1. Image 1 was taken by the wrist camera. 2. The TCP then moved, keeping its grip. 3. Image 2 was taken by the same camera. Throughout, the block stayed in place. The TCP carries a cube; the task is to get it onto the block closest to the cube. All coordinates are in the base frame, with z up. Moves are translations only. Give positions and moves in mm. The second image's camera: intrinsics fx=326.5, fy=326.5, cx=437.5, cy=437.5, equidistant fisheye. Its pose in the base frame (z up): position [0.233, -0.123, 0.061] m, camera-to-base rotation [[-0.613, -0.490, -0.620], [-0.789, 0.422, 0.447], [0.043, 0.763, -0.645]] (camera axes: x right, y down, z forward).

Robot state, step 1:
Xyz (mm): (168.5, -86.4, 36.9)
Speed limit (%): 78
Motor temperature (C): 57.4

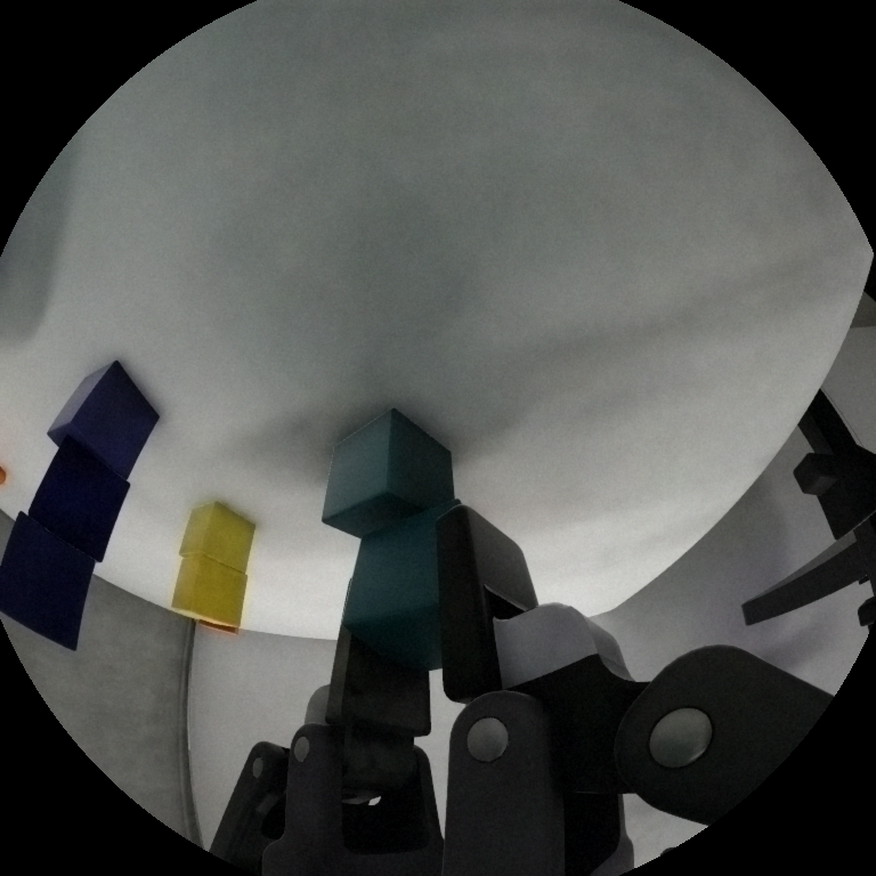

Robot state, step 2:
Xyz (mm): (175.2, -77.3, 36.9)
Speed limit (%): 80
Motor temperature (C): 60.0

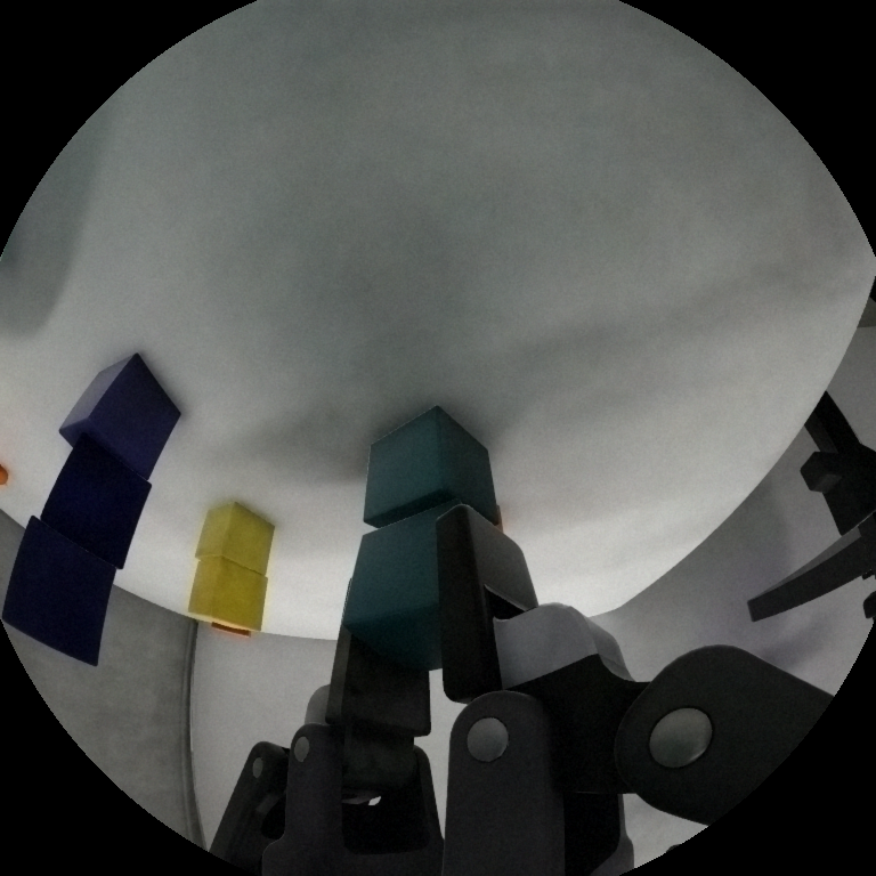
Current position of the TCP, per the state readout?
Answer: (175.2, -77.3, 36.9)
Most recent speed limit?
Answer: 80%
